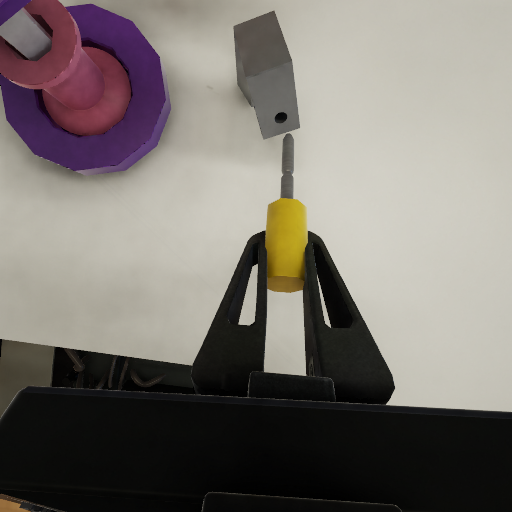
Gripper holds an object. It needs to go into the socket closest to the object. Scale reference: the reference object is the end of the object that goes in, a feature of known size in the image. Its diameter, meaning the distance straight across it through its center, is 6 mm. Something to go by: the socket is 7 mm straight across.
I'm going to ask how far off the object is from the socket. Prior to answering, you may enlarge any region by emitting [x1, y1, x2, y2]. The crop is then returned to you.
[230, 80, 330, 180]
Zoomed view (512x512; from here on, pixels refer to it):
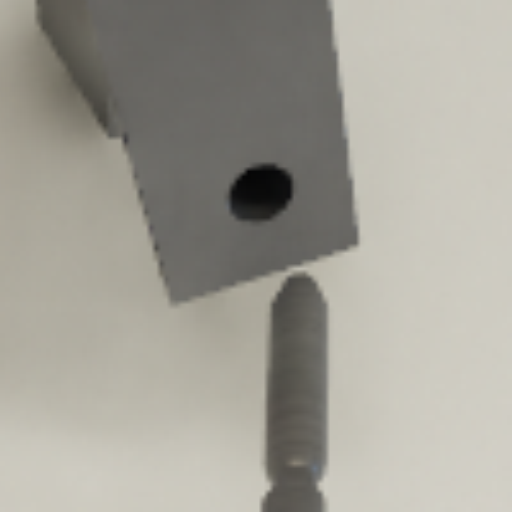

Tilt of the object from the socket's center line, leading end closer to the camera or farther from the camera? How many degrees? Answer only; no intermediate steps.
Farther, 7 degrees

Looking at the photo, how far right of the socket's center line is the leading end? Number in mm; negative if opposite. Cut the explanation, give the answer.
1.2

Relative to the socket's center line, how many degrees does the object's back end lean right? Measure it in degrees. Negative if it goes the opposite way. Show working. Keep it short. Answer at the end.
Leading end at (299, 284)
20 mm back along its center line: (295, 430)
If it were straight, that would be at (344, 435)
The difference has a component of 45.3 px left
At about 10.74 px/mm, that's 45.3 / 10.74 = 4.2 mm
Its back end leans asin(4.2 / 20) = 12° that way, so its leading end points right
=> -12

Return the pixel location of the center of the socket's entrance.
(260, 194)

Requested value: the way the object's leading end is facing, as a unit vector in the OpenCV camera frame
[0.07, -0.89, 0.46]

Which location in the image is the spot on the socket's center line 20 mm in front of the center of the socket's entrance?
(302, 336)

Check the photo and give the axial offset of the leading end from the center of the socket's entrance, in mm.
11.5 mm

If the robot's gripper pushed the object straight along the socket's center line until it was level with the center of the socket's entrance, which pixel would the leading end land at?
(276, 204)

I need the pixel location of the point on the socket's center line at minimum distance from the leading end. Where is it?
(283, 274)
